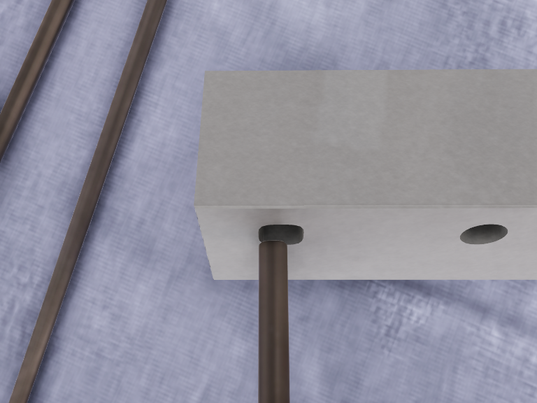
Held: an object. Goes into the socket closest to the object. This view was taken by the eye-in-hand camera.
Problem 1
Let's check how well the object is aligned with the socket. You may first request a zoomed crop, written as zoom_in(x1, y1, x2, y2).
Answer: zoom_in(150, 180, 360, 390)
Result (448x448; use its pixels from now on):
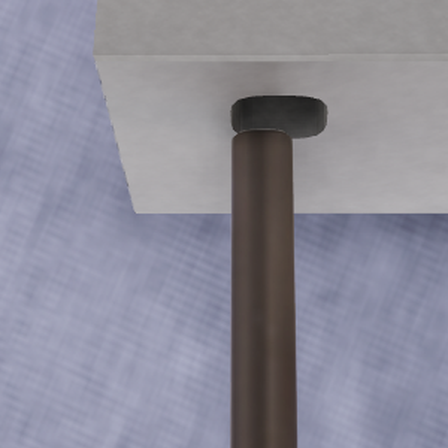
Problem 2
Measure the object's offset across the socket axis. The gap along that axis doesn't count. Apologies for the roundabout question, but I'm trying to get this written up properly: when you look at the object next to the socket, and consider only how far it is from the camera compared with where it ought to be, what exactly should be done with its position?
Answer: Move it closer to the camera
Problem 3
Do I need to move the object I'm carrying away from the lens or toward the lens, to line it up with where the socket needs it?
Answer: I need to move it toward the lens.
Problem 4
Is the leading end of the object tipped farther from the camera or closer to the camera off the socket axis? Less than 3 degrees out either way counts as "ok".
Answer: closer
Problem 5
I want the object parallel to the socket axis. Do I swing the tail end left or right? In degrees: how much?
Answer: 0 degrees
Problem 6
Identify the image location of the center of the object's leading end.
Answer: [261, 137]
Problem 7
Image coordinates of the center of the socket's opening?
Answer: [279, 117]
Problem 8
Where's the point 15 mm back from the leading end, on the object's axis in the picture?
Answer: [262, 281]
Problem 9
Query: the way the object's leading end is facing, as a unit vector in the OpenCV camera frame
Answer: [0.00, -0.90, 0.43]
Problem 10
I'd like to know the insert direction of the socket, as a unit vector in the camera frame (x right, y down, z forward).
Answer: [0.00, -0.87, 0.50]
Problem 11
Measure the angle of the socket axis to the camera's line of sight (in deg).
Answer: 64
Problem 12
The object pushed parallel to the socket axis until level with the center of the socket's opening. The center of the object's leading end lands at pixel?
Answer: [261, 126]
